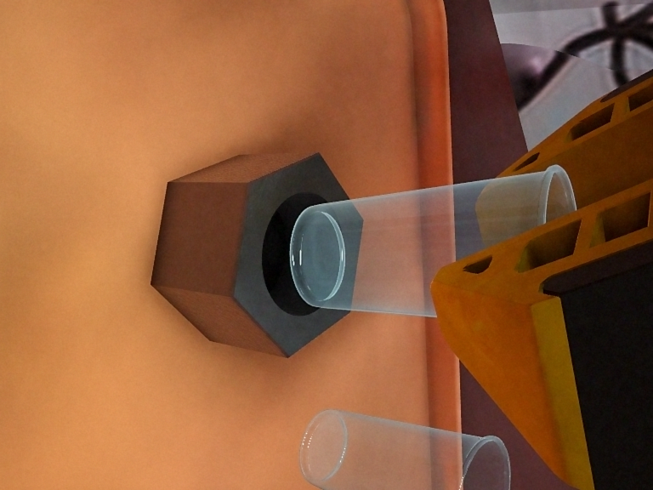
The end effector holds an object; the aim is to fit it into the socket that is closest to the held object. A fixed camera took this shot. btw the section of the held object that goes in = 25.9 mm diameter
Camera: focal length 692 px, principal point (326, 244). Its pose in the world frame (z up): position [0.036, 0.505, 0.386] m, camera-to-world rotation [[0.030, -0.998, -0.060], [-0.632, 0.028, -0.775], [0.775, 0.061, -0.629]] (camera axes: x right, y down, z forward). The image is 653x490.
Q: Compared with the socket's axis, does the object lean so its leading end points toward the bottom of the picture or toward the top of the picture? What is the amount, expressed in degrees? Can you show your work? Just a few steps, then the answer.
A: Leading end at (317, 256)
30 mm back along its center line: (440, 252)
If it were straight, that would be at (430, 266)
The difference has a component of 15.4 px toward the top of the picture
At about 4.86 px/mm, that's 15.4 / 4.86 = 3.2 mm
Its tail end leans asin(3.2 / 30) = 6° that way, so its leading end points toward the bottom of the picture
Final answer: down, 6°

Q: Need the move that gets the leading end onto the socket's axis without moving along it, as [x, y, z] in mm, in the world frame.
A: [0.2, -0.1, 0.0]

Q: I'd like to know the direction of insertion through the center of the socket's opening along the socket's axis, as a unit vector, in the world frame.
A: [0.00, 0.00, -1.00]

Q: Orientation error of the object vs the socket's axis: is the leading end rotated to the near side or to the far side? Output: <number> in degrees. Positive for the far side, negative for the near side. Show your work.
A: If it were straight, the object would be seen about 50° from end-on
It's seen about 59° from end-on
Its tail end leans 59 - 50 = 9° to the far side, so its leading end points to the near side
Final answer: -9

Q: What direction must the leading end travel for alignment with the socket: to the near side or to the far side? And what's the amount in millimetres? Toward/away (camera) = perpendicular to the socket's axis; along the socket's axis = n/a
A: far side, 0.1 mm

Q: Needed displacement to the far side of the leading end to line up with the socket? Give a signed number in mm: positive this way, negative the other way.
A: 0.1
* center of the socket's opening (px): (305, 254)
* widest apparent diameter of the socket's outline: 124 px
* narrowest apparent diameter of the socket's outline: 81 px
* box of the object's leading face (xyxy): [289, 204, 342, 307]
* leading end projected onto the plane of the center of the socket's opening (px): (305, 255)
